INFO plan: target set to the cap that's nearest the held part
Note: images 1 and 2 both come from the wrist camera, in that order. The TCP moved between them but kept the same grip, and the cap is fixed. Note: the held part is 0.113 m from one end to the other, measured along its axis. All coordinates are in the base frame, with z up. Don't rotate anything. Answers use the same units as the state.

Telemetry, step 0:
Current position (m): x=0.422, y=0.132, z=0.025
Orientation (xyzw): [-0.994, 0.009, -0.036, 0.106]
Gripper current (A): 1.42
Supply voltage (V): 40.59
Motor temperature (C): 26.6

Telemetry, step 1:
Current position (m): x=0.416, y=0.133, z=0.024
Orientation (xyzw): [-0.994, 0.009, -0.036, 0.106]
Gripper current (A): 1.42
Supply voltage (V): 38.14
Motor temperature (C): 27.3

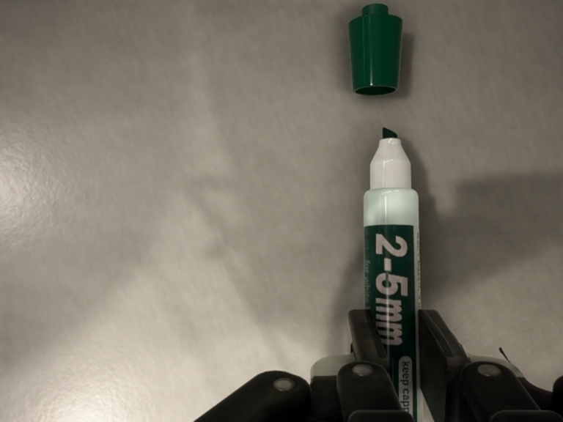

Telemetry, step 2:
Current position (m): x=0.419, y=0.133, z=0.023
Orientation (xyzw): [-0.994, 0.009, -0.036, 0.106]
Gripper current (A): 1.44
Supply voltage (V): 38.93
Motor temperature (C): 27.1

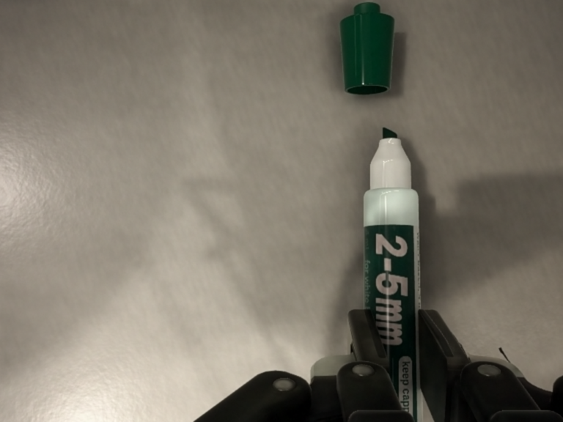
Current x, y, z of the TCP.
x=0.419, y=0.133, z=0.023

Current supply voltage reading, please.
38.93 V
